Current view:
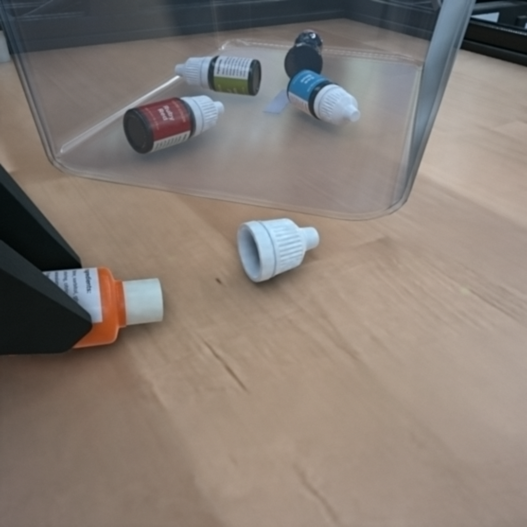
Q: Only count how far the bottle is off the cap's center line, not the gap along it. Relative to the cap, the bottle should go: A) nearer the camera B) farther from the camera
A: B

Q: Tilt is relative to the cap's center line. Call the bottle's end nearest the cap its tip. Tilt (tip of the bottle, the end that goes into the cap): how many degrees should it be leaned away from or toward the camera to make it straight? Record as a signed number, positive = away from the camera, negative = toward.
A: 3°

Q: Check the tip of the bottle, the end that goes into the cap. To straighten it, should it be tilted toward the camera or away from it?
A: Away from it

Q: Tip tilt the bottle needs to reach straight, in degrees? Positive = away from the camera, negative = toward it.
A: +3°

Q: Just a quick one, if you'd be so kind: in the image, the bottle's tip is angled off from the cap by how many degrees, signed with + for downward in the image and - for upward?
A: +9°

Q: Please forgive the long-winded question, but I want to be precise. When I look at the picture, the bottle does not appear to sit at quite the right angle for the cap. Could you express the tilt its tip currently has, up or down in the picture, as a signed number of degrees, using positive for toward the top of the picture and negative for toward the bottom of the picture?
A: -9°

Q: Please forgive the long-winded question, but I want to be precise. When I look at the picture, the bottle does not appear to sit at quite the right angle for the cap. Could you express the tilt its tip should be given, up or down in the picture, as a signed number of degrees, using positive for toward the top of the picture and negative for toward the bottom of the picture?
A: +9°

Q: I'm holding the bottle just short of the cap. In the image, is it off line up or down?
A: down
